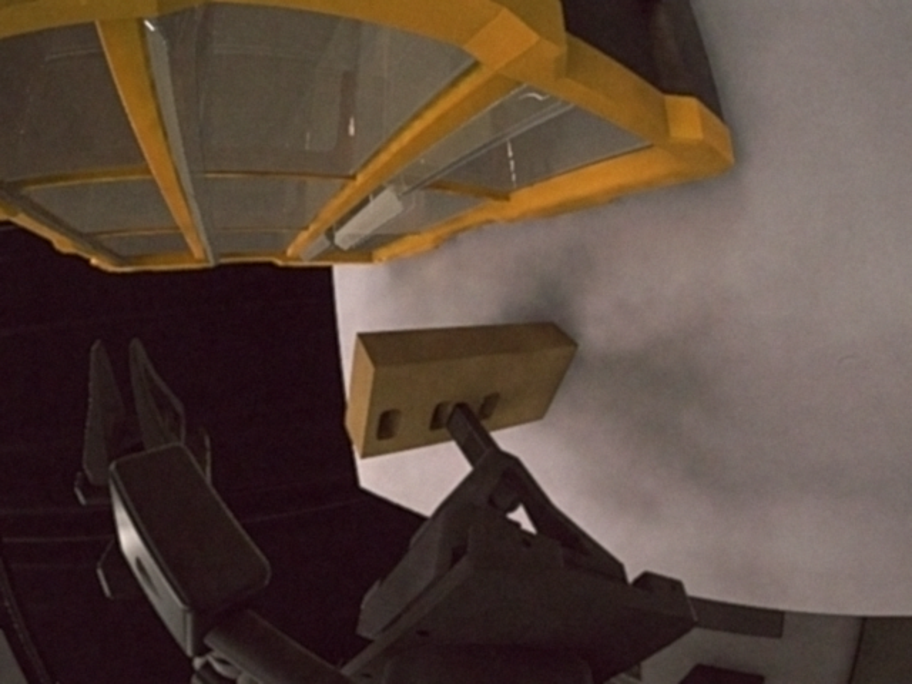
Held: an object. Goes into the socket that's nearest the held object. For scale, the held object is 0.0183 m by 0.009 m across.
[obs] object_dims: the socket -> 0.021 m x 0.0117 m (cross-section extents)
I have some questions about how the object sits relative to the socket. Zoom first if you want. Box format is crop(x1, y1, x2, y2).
crop(370, 390, 550, 570)
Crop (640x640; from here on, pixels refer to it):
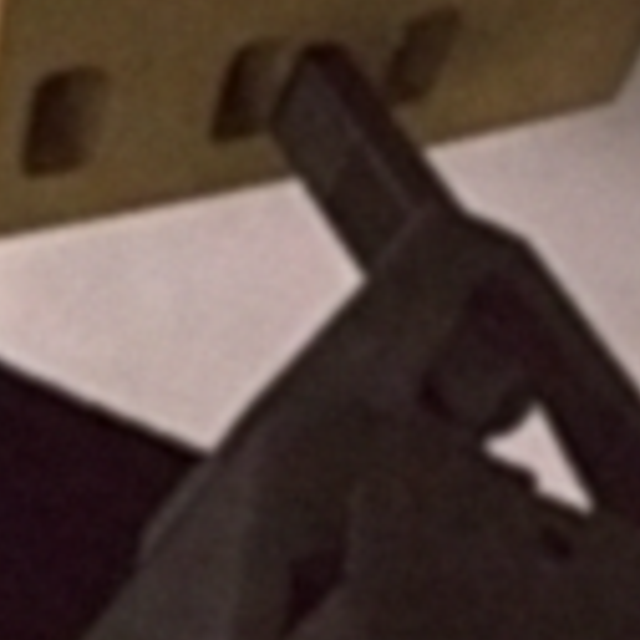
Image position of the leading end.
(301, 83)
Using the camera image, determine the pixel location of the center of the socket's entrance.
(252, 91)
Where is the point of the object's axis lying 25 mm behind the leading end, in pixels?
(388, 209)
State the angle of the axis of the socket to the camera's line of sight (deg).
54
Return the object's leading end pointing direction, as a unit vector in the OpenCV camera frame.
[-0.46, -0.57, 0.68]
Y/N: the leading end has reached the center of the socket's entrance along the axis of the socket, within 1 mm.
Yes
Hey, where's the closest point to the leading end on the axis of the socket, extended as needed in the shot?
(253, 92)
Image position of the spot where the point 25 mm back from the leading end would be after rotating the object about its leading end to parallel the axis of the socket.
(387, 210)
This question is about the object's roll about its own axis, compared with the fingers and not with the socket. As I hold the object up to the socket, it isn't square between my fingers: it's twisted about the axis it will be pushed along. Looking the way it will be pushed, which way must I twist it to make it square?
Clockwise
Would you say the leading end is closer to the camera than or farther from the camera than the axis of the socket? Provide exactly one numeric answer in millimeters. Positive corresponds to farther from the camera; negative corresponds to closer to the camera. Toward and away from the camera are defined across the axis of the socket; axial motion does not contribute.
4.5
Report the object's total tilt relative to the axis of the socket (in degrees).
0
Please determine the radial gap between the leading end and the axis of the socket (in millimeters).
7.8
